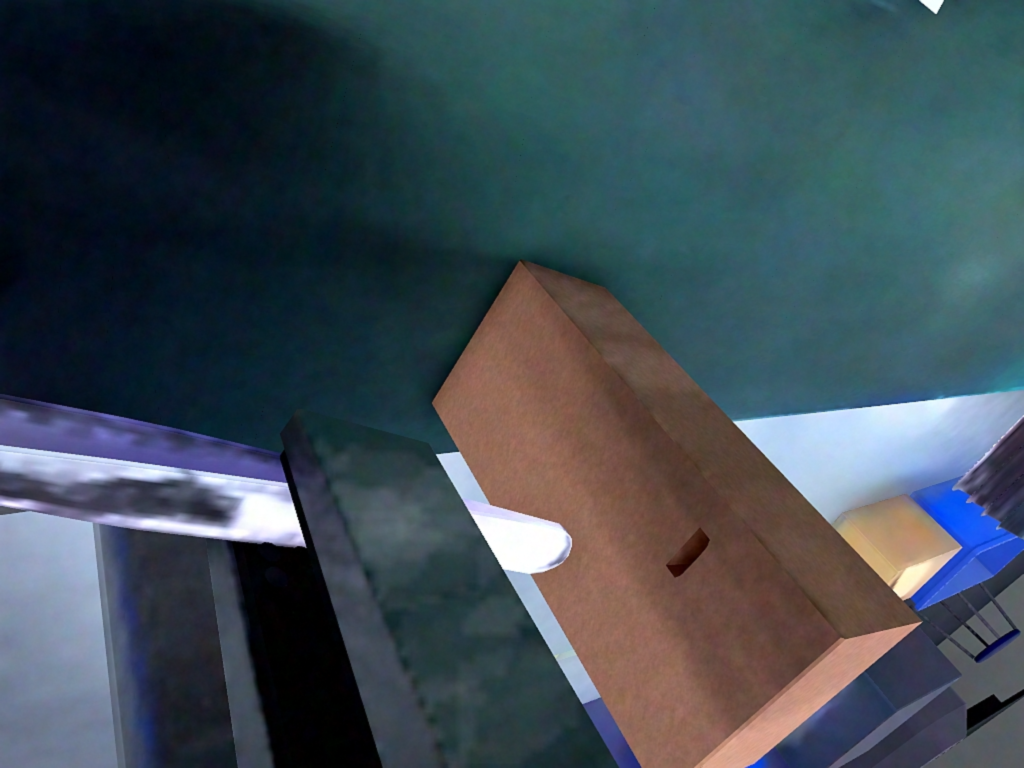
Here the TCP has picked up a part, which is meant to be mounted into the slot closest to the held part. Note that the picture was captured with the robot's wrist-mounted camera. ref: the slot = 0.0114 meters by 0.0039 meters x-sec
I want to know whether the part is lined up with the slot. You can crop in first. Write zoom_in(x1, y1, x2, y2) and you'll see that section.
zoom_in(450, 410, 800, 760)
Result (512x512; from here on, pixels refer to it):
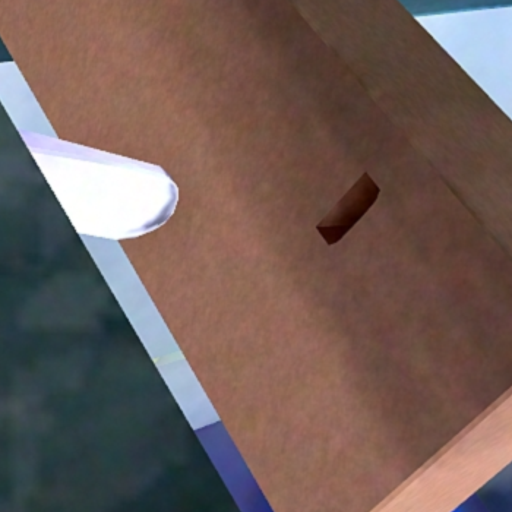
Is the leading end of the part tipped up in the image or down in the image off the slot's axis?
Down
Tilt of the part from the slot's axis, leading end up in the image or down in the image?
Down
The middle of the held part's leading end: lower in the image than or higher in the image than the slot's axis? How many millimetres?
Higher, 0.9 mm
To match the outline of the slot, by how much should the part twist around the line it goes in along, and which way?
Clockwise, 2°.
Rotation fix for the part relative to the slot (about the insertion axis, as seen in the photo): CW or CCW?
CW
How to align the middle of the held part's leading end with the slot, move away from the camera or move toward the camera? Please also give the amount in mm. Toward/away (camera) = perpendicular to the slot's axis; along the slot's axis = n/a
Toward, 5.8 mm
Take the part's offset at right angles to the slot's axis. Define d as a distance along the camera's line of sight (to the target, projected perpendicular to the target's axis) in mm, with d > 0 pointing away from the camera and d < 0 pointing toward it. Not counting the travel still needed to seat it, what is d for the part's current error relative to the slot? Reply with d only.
5.8
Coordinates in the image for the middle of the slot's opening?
(348, 210)
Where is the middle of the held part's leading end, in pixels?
(164, 209)
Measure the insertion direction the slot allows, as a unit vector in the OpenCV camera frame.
[0.74, 0.13, 0.66]
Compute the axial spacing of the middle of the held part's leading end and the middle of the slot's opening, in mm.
29.8 mm
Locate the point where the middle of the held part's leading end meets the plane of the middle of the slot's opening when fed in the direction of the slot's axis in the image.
(312, 205)
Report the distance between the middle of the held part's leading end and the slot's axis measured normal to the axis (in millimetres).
5.9 mm
